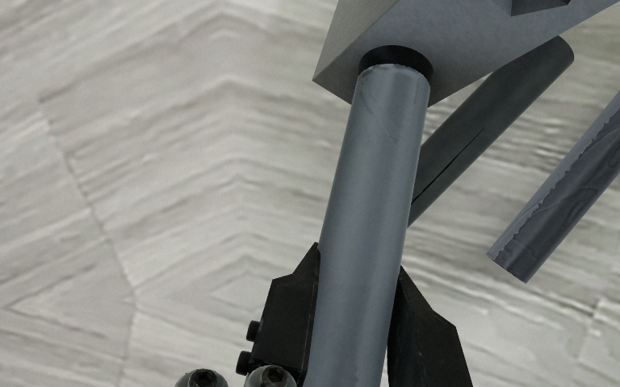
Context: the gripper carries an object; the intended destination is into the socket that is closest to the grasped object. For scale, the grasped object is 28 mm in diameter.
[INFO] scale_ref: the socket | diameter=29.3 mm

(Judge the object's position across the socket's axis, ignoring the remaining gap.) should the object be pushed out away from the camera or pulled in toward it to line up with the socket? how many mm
pulled in toward the camera, 2 mm

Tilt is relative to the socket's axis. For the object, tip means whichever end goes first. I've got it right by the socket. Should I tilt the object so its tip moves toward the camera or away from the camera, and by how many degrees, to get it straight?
Tip away from the camera, 5°
